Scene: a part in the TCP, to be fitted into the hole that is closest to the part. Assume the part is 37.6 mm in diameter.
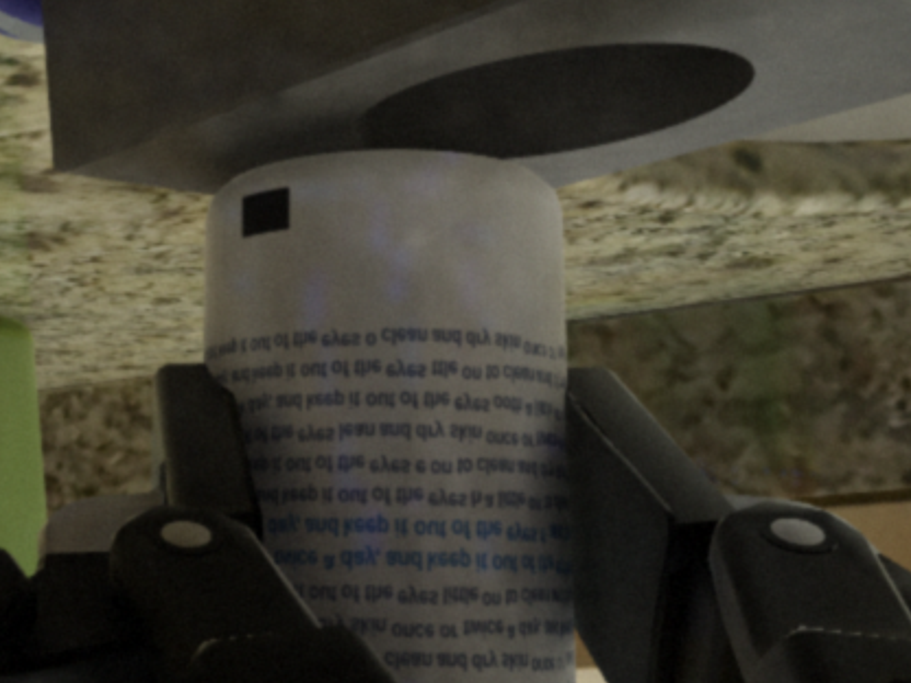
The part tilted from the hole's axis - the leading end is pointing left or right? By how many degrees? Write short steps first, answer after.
Leading end at [379, 186]
30 mm back along its center line: [382, 465]
If it were straight, that would be at [409, 464]
The difference has a component of 26.2 px left
At about 9.69 px/mm, that's 26.2 / 9.69 = 2.7 mm
Its rear end leans asin(2.7 / 30) = 5° that way, so its leading end points right
=> right, 5 degrees
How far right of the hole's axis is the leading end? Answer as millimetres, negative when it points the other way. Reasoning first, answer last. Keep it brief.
Leading end at [379, 186], hole at [547, 108]
Gap along the axis ≈ 3.3 mm
Pushed straight in, it lands at [376, 157]
Its miss has a component of 175.2 px left
Scale that way ≈ 9.92 px/mm
Offset = 175.2 / 9.92 = 17.7 mm
=> -17.7
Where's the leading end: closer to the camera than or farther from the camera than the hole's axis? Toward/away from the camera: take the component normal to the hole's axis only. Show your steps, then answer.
Leading end at [379, 186], hole at [547, 108]
Gap along the axis ≈ 3.3 mm
Pushed straight in, it lands at [376, 157]
Its miss has a component of 24.8 px farther from the camera
Scale that way ≈ 2.45 px/mm
Offset = 24.8 / 2.45 = 10.1 mm
=> farther
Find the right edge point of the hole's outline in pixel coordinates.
[752, 80]
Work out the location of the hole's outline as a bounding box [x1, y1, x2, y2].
[354, 42, 753, 161]
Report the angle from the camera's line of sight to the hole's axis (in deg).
75 degrees
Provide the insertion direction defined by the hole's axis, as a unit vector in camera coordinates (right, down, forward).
[-0.07, -0.98, 0.16]
